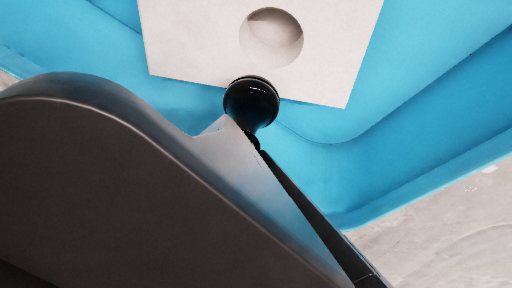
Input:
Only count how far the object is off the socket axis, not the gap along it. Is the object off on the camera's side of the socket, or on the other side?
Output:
the other side
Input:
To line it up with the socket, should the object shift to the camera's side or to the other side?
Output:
the camera's side
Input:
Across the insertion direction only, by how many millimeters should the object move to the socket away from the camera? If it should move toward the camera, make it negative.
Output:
-13.8 mm
